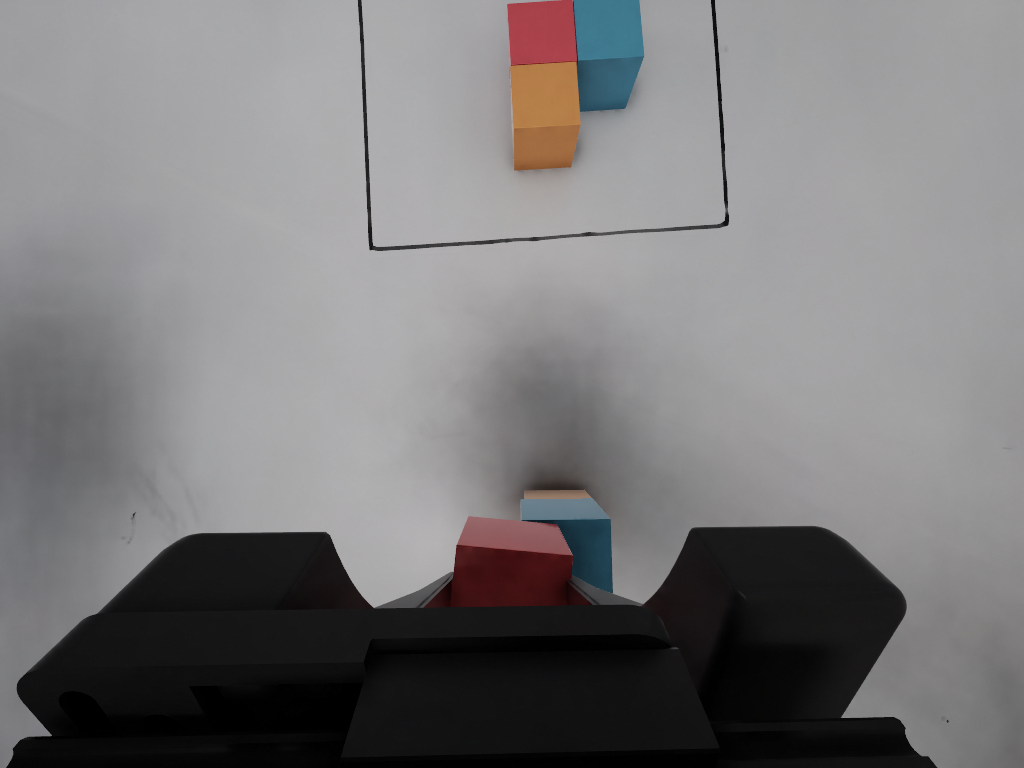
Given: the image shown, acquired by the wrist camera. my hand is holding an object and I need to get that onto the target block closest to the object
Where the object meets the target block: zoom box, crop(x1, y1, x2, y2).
crop(350, 420, 680, 750)
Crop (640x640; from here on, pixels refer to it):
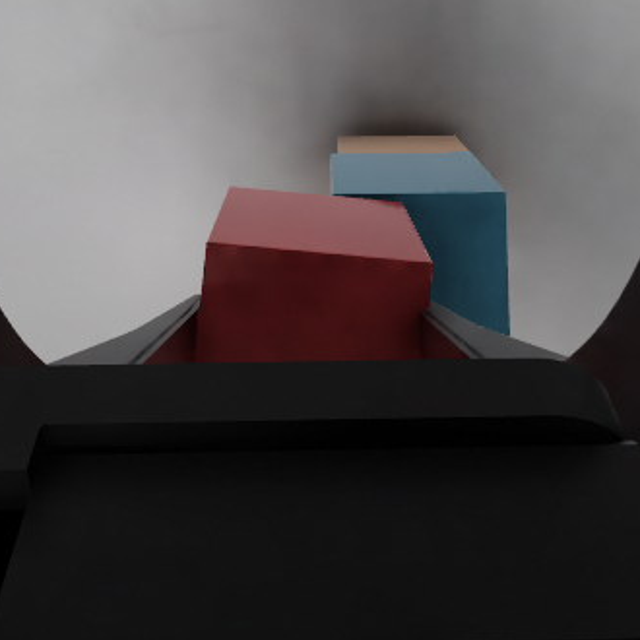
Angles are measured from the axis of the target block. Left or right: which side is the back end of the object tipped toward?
Right
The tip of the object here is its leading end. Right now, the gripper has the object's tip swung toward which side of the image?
Left
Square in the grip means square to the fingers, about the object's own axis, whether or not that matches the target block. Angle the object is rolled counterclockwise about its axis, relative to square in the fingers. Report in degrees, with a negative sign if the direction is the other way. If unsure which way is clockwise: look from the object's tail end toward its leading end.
-5.7
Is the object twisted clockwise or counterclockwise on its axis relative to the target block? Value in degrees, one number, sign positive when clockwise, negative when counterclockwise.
6.2
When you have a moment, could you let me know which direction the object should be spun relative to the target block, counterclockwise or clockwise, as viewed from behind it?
Counterclockwise
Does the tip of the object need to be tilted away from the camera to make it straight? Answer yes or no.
no
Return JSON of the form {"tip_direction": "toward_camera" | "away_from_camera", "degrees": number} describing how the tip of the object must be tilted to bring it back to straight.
{"tip_direction": "toward_camera", "degrees": 1.8}
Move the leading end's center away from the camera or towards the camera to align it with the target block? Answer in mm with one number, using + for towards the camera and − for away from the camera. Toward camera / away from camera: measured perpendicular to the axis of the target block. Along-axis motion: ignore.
-3.5
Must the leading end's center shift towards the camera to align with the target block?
no
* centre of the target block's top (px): [421, 282]
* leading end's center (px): [307, 284]
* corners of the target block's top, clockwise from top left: [331, 193], [506, 191], [512, 373], [334, 374]
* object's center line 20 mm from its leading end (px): [308, 322]
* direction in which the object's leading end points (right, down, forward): [-0.02, 0.10, 0.99]
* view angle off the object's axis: 20.0°
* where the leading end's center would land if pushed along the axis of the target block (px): [307, 281]
